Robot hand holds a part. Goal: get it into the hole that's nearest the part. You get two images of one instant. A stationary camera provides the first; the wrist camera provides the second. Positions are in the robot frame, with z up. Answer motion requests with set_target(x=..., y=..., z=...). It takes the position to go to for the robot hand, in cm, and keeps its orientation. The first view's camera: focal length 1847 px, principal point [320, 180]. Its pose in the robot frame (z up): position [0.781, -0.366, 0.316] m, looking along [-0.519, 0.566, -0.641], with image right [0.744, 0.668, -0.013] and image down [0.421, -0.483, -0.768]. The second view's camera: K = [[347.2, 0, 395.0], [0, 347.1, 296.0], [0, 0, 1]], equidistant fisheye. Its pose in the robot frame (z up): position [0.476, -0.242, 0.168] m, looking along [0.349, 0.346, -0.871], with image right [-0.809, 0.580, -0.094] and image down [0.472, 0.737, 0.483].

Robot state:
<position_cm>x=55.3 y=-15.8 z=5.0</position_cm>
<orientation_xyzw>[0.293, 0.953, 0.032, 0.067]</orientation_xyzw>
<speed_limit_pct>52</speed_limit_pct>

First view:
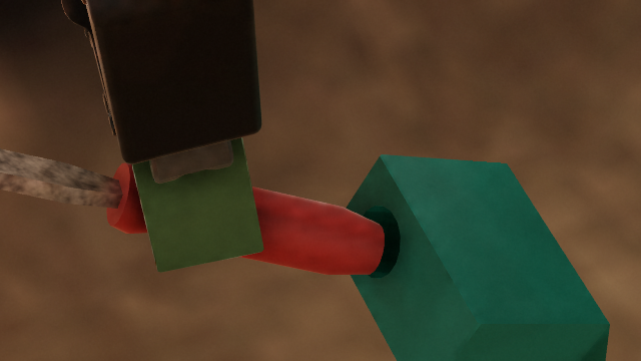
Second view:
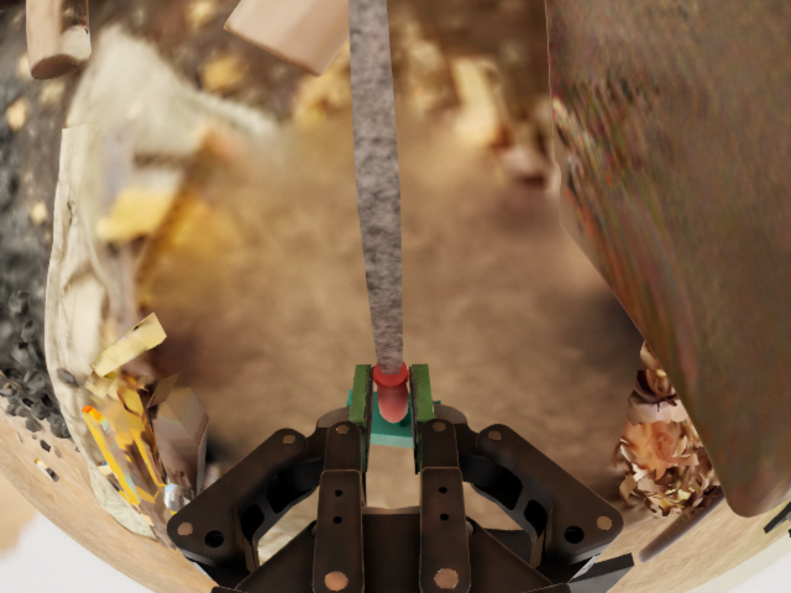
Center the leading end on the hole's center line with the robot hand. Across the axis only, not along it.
set_target(x=54.9, y=-15.7, z=4.9)
